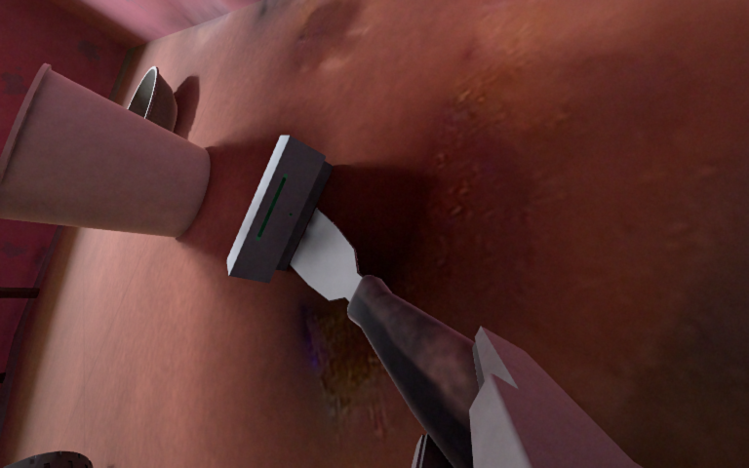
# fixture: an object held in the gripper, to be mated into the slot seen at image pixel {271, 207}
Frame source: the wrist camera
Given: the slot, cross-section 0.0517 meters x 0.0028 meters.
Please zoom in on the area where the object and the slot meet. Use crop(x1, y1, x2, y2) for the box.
crop(180, 160, 470, 450)
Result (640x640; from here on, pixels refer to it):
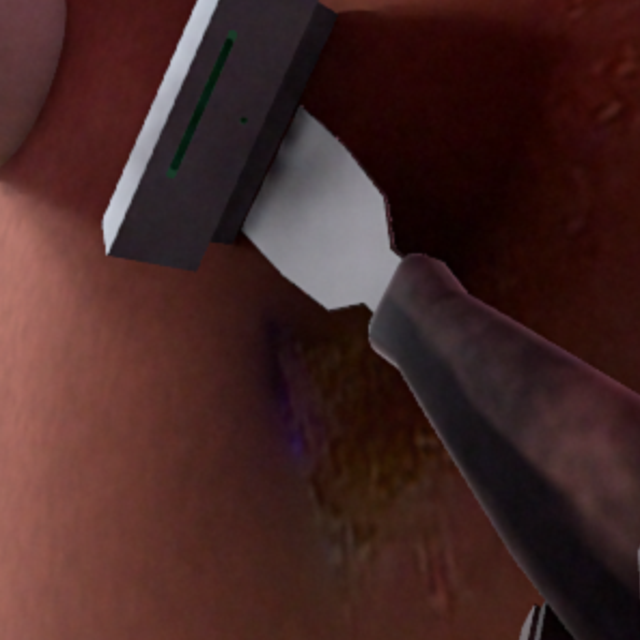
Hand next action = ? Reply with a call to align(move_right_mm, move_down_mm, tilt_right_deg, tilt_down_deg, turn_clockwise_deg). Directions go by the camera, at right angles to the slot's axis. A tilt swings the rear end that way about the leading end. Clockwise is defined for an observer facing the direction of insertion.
align(-16.8, -20.9, -1, -1, -1)
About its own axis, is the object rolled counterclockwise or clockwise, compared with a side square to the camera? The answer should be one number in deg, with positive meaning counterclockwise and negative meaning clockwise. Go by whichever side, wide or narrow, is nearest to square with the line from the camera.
24
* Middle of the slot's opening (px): (201, 105)
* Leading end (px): (271, 168)
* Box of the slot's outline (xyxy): [172, 38, 230, 170]
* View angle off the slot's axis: 17 degrees
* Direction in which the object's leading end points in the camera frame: [-0.54, -0.31, 0.78]
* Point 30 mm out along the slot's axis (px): (220, 126)
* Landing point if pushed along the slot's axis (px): (256, 151)
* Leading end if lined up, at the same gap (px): (213, 118)
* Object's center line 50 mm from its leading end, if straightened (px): (324, 224)
